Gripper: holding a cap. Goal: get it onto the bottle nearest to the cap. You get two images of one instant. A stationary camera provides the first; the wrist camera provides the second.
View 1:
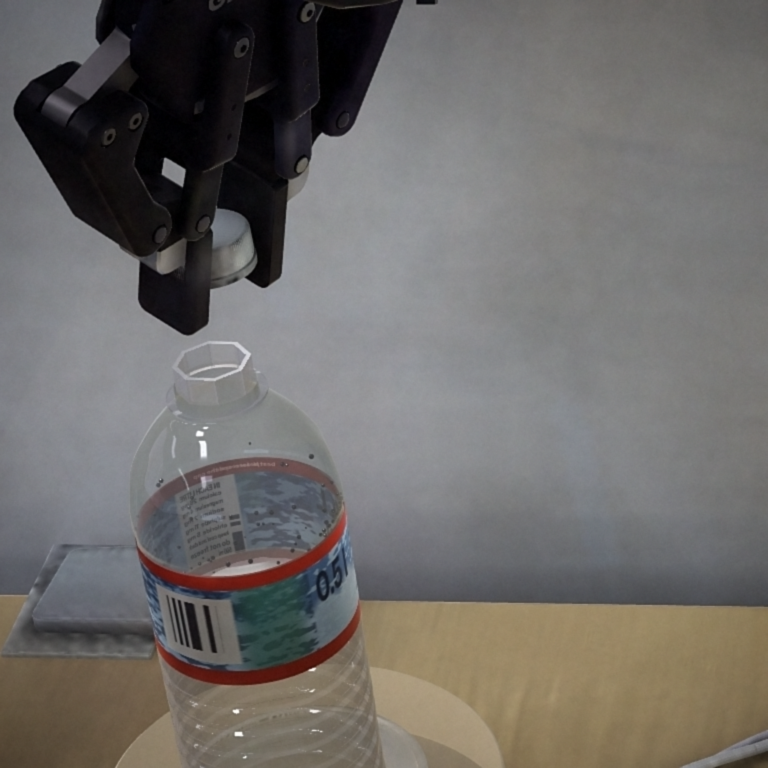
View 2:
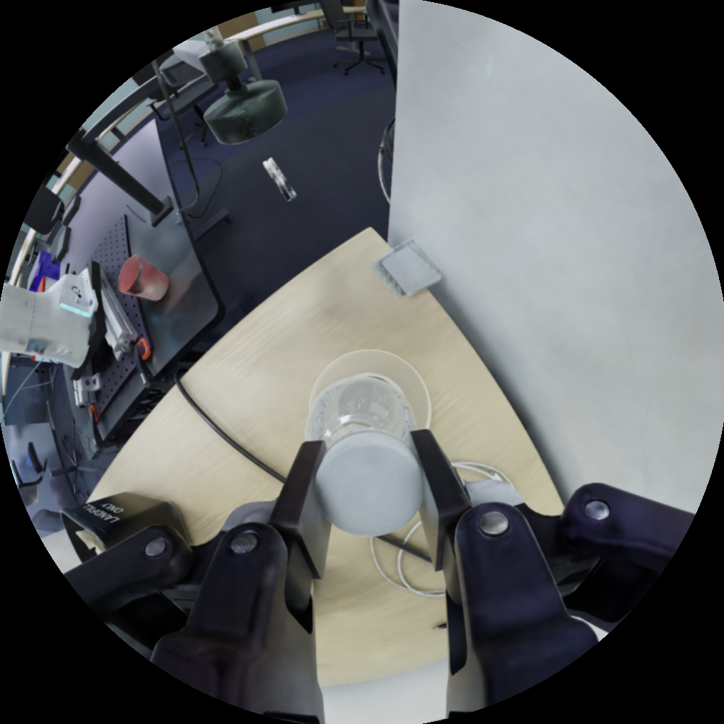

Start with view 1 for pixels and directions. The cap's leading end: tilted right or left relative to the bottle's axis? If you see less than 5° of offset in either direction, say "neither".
neither
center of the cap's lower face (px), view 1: (208, 266)
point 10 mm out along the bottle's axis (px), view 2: (353, 463)
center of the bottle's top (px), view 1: (211, 360)
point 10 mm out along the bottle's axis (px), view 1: (206, 331)
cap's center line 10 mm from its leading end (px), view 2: (369, 490)
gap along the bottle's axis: 28 mm
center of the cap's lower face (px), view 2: (369, 476)
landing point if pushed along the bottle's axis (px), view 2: (370, 450)
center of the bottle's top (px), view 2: (355, 455)
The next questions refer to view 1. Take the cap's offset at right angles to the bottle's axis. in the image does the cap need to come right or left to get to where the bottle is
left
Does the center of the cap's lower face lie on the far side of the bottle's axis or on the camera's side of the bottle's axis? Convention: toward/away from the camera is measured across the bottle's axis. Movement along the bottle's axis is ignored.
far side
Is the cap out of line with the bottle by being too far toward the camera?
No
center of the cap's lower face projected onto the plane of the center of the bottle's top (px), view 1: (223, 349)
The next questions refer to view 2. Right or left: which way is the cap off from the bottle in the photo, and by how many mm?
Right, 6 mm
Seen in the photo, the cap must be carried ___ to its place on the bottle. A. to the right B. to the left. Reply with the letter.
B
